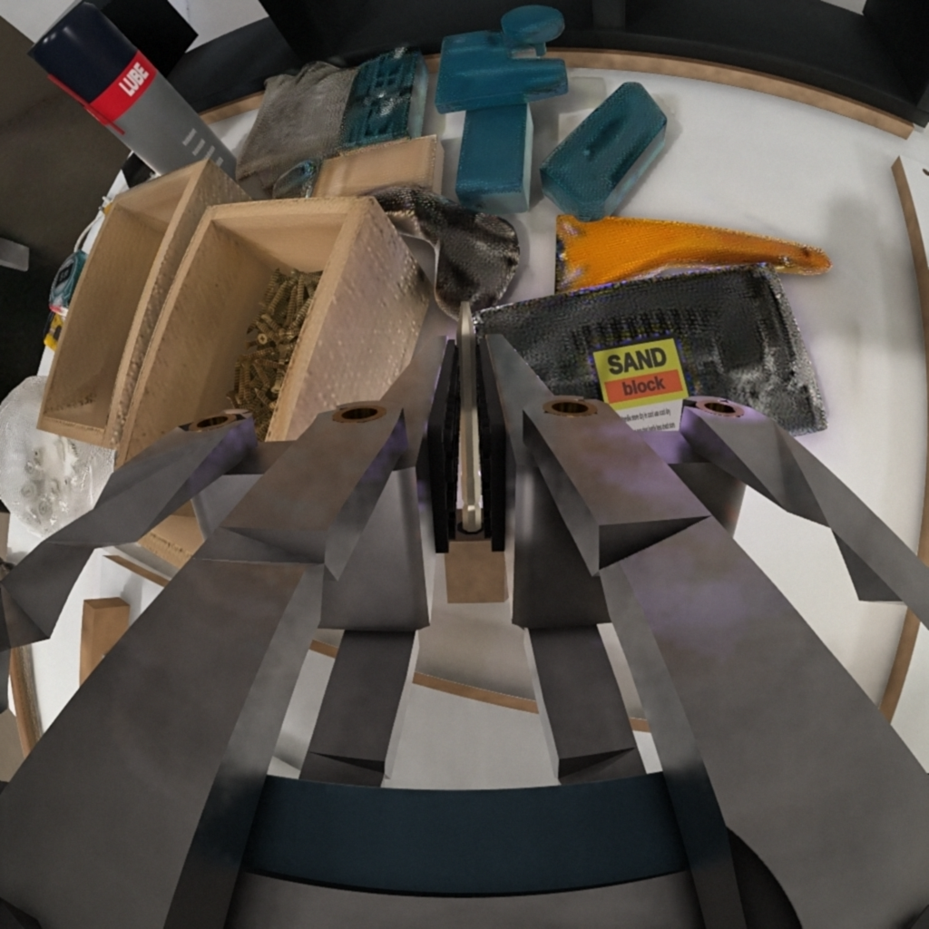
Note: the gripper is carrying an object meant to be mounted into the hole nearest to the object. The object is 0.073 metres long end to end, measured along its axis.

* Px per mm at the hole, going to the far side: 1.6
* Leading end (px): (472, 525)
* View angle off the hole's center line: 56.1°
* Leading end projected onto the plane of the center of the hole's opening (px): (472, 531)
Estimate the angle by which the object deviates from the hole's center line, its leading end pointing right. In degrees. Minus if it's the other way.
0.2
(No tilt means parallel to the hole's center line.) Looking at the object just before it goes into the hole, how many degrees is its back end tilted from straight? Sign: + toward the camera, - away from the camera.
+4.7°
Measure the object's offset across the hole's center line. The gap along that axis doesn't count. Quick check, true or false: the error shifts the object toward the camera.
True
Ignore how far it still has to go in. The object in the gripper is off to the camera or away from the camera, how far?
To the camera, 3 mm.
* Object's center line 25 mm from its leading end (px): (470, 460)
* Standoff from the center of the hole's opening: 2 mm
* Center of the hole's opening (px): (470, 526)
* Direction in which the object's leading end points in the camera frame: [0.03, 0.86, 0.52]
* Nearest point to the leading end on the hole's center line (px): (470, 521)
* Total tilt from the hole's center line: 4.7°
